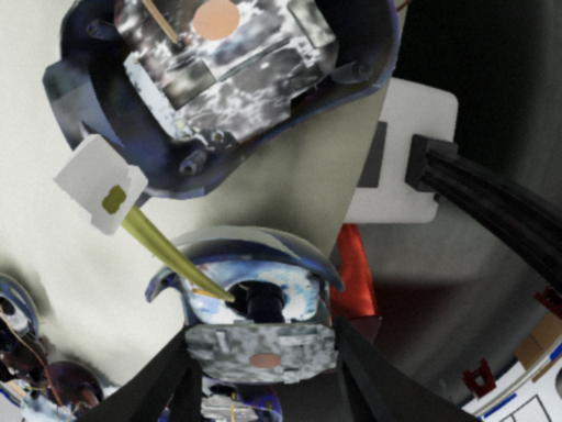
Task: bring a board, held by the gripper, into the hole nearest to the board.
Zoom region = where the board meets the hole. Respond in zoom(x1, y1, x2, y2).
zoom(180, 230, 330, 380)
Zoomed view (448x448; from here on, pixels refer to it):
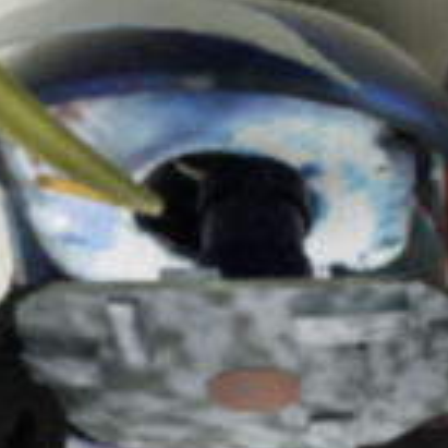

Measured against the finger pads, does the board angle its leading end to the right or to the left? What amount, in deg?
right, 1°

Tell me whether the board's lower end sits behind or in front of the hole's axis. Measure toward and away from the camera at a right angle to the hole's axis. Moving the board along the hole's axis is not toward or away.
in front

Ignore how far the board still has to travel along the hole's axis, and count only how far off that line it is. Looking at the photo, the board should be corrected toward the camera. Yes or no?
No
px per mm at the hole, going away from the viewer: 4.5
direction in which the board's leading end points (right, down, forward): [-0.04, -0.43, 0.90]
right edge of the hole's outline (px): (294, 211)
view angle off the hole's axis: 47°

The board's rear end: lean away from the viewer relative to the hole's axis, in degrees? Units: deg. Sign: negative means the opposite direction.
0
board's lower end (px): (254, 193)
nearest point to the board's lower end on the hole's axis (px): (214, 211)
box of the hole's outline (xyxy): [136, 152, 293, 259]
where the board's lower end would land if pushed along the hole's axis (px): (254, 192)
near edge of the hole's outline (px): (214, 151)
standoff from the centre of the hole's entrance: 0 mm
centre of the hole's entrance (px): (214, 209)
